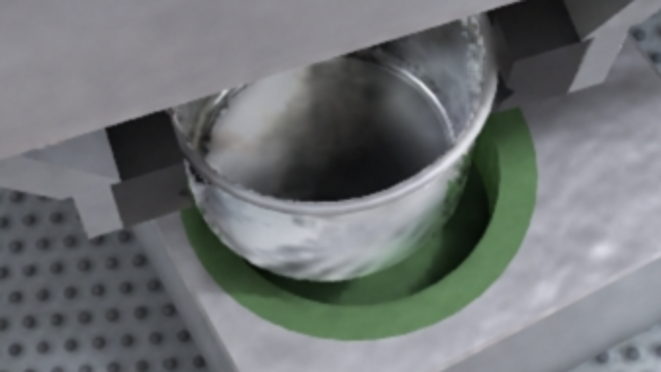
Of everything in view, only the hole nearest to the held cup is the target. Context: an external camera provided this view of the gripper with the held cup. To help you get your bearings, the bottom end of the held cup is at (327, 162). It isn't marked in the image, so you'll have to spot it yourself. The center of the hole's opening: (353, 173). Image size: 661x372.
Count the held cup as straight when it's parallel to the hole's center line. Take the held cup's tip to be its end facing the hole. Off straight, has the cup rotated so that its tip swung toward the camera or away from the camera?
Toward the camera
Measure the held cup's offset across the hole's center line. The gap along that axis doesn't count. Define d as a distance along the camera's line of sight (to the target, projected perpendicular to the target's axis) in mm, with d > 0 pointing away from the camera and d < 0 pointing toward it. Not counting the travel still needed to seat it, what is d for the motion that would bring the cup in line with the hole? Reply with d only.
1.1
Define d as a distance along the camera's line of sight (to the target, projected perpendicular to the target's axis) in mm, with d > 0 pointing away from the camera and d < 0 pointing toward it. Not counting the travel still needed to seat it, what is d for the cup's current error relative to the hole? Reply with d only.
-1.1
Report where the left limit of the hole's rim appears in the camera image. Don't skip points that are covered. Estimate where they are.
(211, 176)
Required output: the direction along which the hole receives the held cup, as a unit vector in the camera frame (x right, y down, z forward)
[0.14, 0.33, 0.93]
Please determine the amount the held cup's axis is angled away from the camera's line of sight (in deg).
31°
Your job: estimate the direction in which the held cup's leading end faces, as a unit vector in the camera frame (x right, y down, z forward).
[0.15, 0.39, 0.91]
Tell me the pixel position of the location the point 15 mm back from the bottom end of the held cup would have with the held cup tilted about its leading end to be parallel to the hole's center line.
(326, 109)
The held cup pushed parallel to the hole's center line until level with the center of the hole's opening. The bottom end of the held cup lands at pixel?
(327, 181)
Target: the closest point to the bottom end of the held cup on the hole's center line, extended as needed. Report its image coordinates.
(354, 154)
